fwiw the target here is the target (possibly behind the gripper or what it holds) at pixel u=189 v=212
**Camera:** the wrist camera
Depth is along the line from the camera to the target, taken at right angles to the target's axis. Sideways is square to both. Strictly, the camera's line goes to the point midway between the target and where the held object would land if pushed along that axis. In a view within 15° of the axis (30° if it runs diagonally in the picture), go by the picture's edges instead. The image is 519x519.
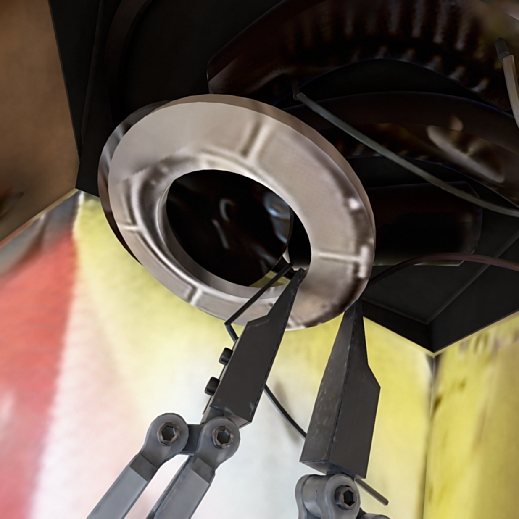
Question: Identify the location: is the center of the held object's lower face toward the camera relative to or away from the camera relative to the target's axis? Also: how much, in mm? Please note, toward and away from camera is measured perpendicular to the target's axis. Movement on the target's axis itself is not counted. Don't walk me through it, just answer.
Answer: 15 mm toward

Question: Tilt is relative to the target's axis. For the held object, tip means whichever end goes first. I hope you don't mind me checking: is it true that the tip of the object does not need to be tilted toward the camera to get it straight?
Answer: Yes
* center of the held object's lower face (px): (237, 232)
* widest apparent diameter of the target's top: 210 px
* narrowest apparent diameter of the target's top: 169 px
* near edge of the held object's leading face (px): (323, 136)
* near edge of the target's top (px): (246, 131)
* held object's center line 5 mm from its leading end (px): (232, 240)
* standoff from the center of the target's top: 13 mm
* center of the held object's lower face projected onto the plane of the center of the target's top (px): (245, 218)
